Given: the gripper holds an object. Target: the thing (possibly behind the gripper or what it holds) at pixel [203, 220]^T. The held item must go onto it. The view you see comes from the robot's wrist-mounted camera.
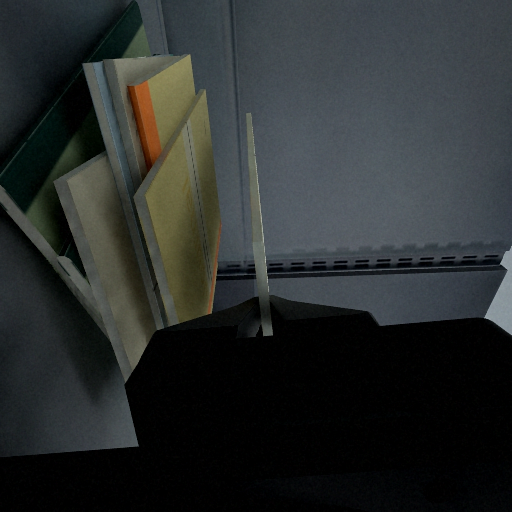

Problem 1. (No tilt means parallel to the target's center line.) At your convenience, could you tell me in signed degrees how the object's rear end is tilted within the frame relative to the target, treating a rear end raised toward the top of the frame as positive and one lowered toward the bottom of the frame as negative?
+3°

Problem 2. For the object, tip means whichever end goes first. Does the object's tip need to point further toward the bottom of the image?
No

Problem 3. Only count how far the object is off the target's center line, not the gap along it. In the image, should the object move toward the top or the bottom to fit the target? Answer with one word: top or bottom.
top
